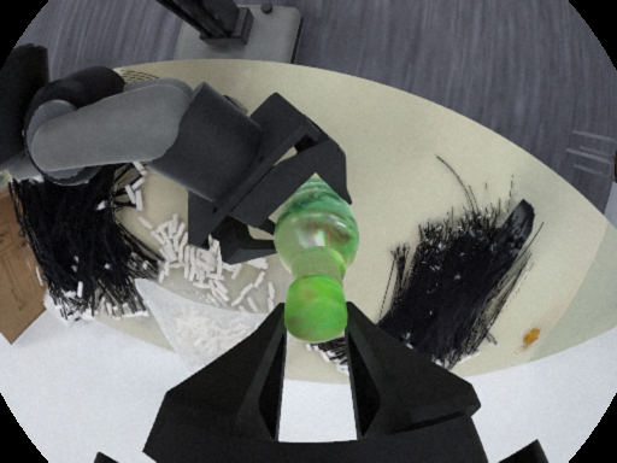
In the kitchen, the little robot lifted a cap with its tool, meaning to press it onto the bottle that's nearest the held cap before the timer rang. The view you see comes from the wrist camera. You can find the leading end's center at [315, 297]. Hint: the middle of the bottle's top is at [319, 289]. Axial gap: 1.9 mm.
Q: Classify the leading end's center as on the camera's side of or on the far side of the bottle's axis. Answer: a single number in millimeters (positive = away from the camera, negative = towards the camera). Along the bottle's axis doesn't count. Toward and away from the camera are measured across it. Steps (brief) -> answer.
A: Leading end at [315, 297], bottle at [319, 289]
Gap along the axis ≈ 1.9 mm
Pushed straight on, it lands at [314, 294]
Its miss has a component of 5.7 px away from the camera
Scale that way ≈ 1.52 px/mm
Offset = 5.7 / 1.52 = 3.8 mm
Final answer: 3.8
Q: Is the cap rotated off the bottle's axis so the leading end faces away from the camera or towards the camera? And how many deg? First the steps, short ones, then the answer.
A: Leading end at [315, 297]
10 mm back along its center line: [315, 310]
If it were straight, that would be at [315, 310]
The difference has a component of 0.0 px away from the camera
At about 1.52 px/mm, that's 0.0 / 1.52 = 0.0 mm
Its tail end leans asin(0.0 / 10) = 0° that way
Final answer: 0 degrees
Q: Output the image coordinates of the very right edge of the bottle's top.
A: [343, 288]
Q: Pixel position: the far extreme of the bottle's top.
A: [320, 306]
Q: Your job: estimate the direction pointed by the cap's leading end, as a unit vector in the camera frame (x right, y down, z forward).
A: [0.00, -0.40, 0.92]
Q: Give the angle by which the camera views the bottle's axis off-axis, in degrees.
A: 37 degrees
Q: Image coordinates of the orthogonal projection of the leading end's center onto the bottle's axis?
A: [319, 291]
